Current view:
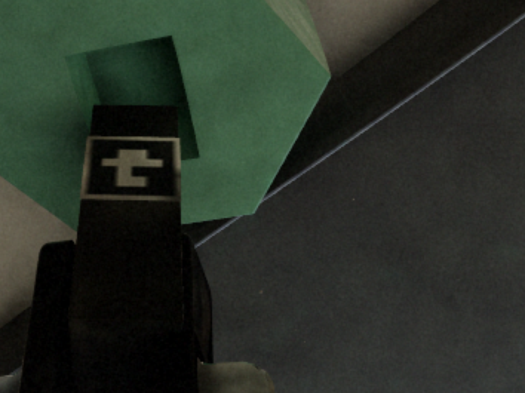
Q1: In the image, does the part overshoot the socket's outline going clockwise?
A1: Yes.

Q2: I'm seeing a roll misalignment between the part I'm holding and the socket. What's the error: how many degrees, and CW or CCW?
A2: 14° CW

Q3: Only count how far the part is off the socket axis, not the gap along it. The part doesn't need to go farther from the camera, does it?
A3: No, it doesn't.

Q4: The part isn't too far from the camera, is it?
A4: Yes, it is.

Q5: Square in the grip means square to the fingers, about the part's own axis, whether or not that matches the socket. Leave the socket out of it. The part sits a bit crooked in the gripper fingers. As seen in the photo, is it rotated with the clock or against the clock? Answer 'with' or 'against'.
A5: with
